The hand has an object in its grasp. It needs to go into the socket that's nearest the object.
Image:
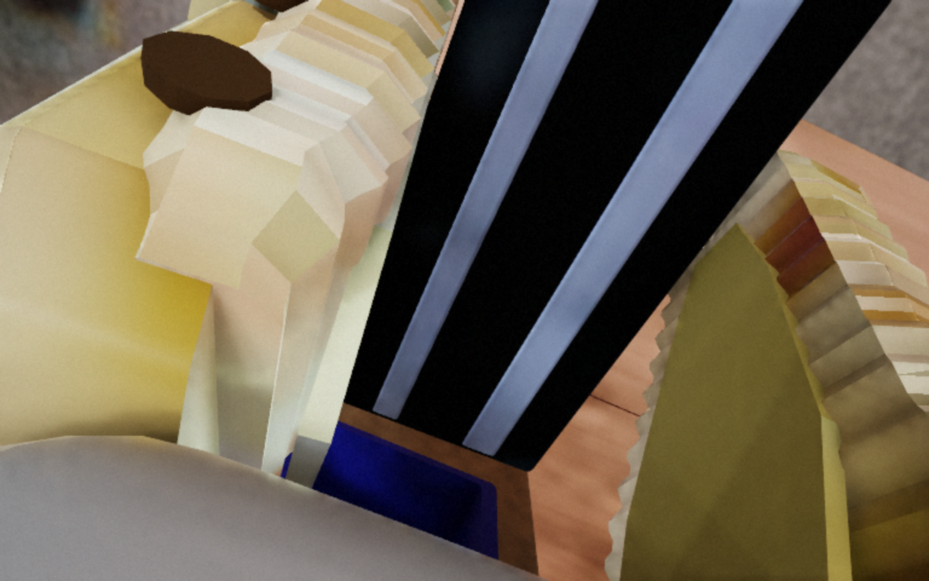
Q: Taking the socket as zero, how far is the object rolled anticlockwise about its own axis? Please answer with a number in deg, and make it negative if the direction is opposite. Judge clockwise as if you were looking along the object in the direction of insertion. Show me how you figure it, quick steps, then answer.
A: Across its leading end, its midline runs from (343, 358) to (532, 431)
Matched to the socket, that would run from (343, 358) to (532, 432)
So it's rolled about 1° anticlockwise
Answer: 1
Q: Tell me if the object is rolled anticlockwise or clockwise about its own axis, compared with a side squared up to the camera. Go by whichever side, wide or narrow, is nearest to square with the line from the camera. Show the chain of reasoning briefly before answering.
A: Across its leading end, its midline runs from (343, 358) to (532, 431)
Square to the camera, that would run from (350, 347) to (530, 445)
So it's rolled about 10° anticlockwise
Answer: Anticlockwise
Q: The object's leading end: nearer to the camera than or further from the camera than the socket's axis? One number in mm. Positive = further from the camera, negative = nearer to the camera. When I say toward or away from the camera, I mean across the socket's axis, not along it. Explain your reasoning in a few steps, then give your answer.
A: Leading end at (439, 396), socket at (394, 484)
Gap along the axis ≈ 33.4 mm
Pushed straight in, it lands at (393, 488)
Its miss has a component of 4.5 px nearer to the camera
Scale that way ≈ 2.3 px/mm
Offset = 4.5 / 2.3 = 2.0 mm
Answer: -2.0
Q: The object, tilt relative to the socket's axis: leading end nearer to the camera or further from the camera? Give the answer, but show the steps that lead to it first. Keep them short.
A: If it were straight, the object would be seen about 61° from end-on
It's seen about 45° from end-on
Its rear end leans 61 - 45 = 16° nearer to the camera, so its leading end points further from the camera
Answer: Further
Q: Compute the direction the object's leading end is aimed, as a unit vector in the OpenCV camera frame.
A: [-0.36, 0.75, 0.56]
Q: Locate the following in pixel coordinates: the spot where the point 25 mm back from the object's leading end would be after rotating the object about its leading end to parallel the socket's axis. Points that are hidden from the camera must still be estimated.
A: (479, 317)
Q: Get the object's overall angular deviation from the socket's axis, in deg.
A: 16°
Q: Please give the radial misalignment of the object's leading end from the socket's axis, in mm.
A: 1.9 mm
